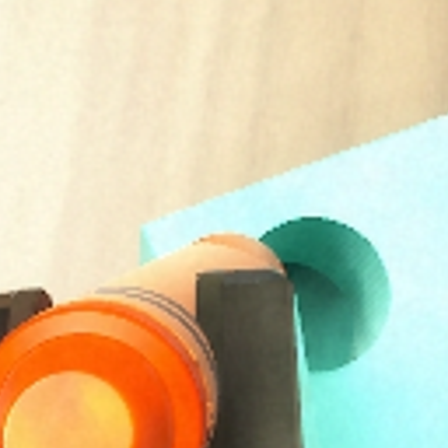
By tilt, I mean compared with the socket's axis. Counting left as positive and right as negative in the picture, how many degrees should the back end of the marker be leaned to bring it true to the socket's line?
-8°

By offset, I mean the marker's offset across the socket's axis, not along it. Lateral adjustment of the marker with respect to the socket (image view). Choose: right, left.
Right

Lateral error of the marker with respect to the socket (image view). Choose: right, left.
Left

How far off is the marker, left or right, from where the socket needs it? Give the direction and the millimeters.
11 mm left

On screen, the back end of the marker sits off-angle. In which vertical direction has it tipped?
Down

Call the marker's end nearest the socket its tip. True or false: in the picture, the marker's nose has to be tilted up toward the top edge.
False

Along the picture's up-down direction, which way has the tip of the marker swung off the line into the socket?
Upward
